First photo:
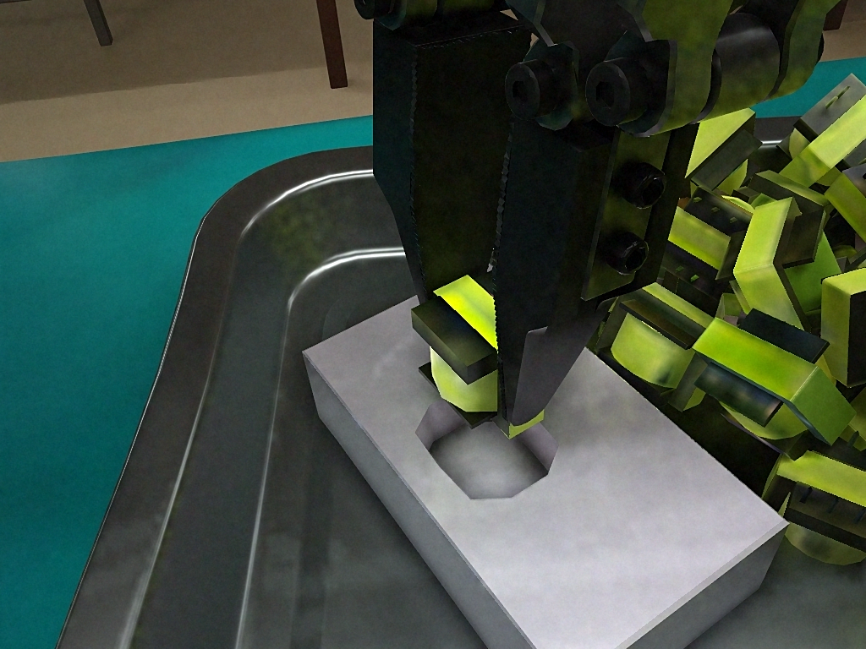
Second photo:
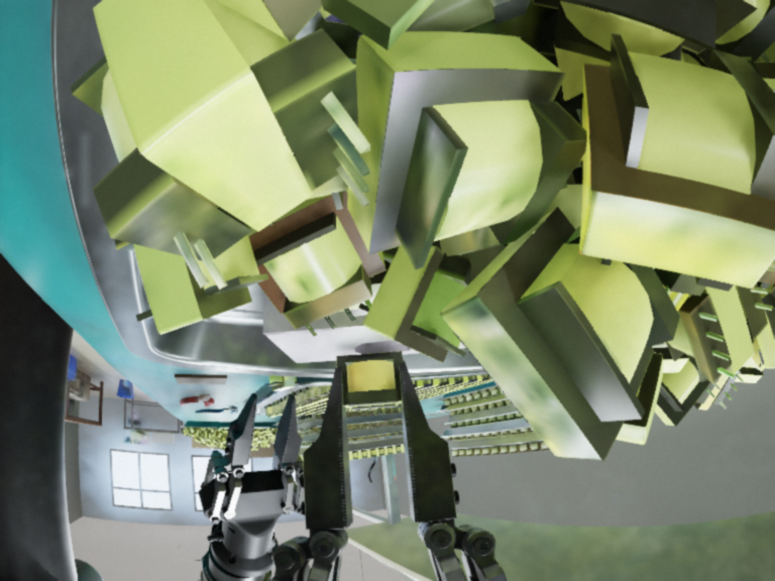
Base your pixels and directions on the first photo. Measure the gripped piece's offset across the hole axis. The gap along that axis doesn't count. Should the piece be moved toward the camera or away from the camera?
toward the camera
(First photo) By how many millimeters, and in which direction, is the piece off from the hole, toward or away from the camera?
8.8 mm away from the camera
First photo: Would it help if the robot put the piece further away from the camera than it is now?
No
